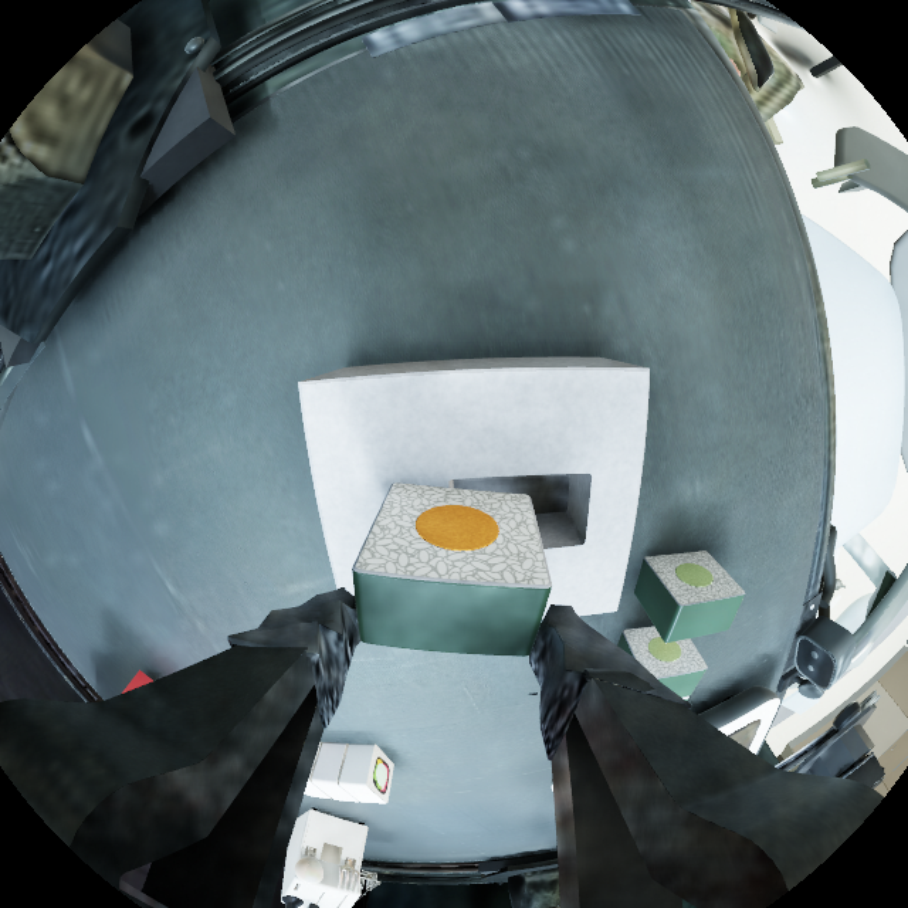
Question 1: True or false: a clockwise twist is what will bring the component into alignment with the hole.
False
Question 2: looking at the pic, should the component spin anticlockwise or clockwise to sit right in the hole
anticlockwise
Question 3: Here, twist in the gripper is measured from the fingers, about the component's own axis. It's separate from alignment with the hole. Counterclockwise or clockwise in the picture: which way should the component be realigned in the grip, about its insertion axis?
clockwise
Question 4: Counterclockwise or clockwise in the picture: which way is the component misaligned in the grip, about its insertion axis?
counterclockwise
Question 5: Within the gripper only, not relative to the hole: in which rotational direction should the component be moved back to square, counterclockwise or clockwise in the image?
Clockwise
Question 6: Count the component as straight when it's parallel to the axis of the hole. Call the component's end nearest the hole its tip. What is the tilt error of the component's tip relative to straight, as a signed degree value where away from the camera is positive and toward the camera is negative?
-4°
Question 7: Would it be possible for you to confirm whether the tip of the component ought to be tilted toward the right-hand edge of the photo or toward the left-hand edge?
It ought to be tilted toward the left-hand edge.
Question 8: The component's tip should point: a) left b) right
a
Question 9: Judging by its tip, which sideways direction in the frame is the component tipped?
Right
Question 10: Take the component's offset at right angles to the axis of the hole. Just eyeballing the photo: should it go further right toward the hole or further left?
It should go further right.
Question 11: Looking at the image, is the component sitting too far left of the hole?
Yes
